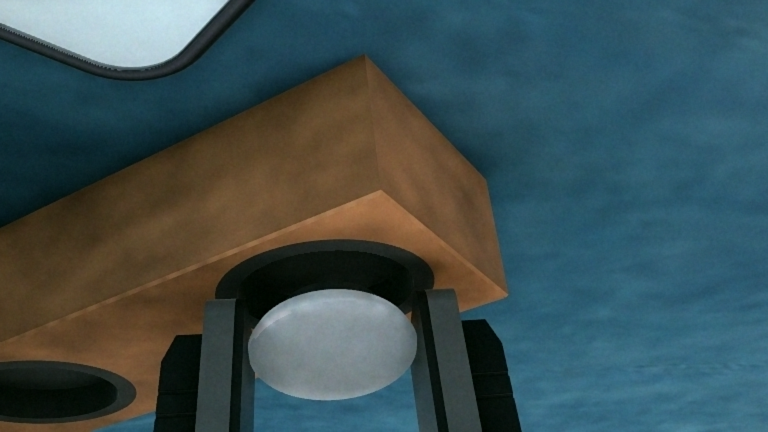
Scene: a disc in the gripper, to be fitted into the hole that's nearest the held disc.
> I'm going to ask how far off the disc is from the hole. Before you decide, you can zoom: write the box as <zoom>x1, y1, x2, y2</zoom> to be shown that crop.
<zoom>130, 52, 510, 432</zoom>
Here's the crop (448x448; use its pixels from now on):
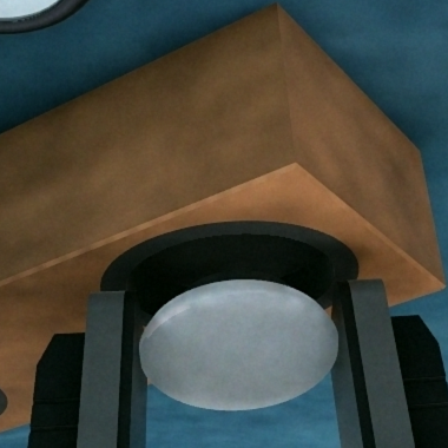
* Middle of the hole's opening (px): (231, 283)
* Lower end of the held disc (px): (237, 310)
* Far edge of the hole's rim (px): (234, 325)
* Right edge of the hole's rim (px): (334, 275)
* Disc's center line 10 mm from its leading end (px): (240, 364)
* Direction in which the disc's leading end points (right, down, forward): [-0.09, -0.72, 0.69]
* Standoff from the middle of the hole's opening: 5 mm
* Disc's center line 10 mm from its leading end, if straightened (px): (242, 372)
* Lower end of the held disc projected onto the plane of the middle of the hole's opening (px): (234, 279)

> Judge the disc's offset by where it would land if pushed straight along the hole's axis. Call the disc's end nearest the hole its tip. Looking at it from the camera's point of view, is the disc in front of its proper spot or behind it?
front

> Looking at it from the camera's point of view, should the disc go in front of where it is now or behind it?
behind

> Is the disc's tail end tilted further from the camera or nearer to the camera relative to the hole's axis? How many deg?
Nearer, 13°

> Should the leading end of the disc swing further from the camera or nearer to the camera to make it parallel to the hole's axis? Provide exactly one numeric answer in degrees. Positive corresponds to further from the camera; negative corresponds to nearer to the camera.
-13

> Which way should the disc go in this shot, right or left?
It should go left.

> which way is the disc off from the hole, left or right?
right

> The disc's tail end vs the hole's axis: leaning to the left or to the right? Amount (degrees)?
Left, 1°
